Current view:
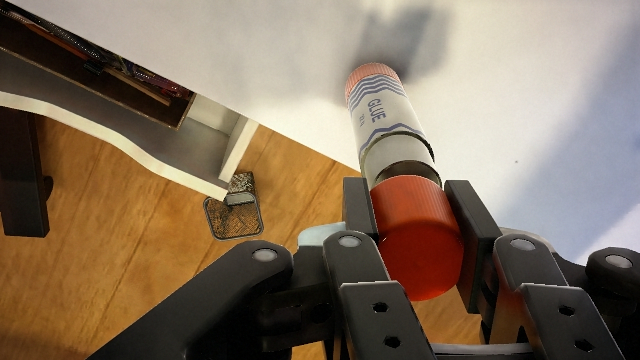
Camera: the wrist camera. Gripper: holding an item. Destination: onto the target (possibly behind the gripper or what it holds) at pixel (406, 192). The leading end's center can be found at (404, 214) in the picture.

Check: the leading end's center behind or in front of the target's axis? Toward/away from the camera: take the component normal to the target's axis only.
In front

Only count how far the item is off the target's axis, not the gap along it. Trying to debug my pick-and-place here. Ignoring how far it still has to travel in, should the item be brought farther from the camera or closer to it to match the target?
Farther

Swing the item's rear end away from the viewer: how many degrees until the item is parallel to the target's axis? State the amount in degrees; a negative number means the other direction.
1
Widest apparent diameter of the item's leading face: 92 px
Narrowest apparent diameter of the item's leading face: 76 px
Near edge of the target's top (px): (396, 161)
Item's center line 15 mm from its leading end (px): (412, 243)
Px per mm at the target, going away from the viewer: 2.6
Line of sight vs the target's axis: 32 degrees
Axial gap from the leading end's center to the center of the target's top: 16 mm
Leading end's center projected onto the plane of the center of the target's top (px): (396, 187)
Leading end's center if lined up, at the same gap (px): (415, 219)
